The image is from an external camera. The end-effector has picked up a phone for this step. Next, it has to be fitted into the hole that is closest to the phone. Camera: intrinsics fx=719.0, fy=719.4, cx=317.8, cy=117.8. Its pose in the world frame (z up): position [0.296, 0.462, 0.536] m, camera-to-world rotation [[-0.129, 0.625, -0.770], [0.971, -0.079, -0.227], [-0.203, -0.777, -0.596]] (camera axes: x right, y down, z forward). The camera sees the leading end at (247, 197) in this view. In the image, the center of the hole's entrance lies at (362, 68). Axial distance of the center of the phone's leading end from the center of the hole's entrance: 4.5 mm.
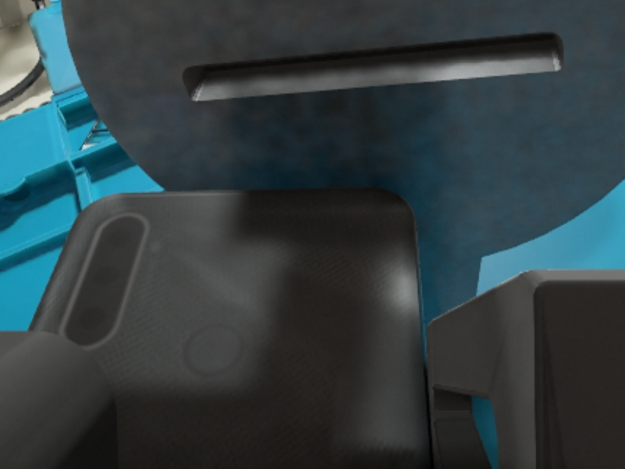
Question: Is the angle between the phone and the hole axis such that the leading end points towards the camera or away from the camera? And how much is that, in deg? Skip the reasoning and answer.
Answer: away, 1 degree
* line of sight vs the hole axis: 35 degrees
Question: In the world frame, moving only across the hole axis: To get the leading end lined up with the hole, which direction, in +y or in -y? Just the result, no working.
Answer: +y
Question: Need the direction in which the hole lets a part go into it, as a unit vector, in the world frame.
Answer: [-1.00, 0.00, 0.00]
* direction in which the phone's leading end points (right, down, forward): [0.05, -0.62, 0.78]
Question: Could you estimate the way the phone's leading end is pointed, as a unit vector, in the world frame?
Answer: [-1.00, -0.08, 0.01]
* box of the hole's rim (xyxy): [177, 30, 563, 101]
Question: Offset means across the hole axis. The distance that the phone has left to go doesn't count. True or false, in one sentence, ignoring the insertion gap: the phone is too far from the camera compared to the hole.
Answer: True, it is too far from the camera.
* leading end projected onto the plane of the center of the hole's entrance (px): (251, 184)
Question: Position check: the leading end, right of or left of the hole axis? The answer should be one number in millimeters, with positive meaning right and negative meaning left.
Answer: -17.8
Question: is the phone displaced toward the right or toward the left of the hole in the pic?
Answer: toward the left
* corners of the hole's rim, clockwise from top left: (177, 67), (563, 30), (563, 70), (190, 101)
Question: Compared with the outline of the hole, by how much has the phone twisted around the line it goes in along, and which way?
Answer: Clockwise, 7°.
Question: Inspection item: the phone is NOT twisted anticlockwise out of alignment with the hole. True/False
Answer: True
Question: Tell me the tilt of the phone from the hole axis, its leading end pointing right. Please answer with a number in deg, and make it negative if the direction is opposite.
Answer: -5
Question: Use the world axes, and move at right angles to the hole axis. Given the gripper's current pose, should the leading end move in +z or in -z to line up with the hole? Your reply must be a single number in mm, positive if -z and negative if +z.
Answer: -29.2
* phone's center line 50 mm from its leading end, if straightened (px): (188, 400)
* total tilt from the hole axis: 5 degrees
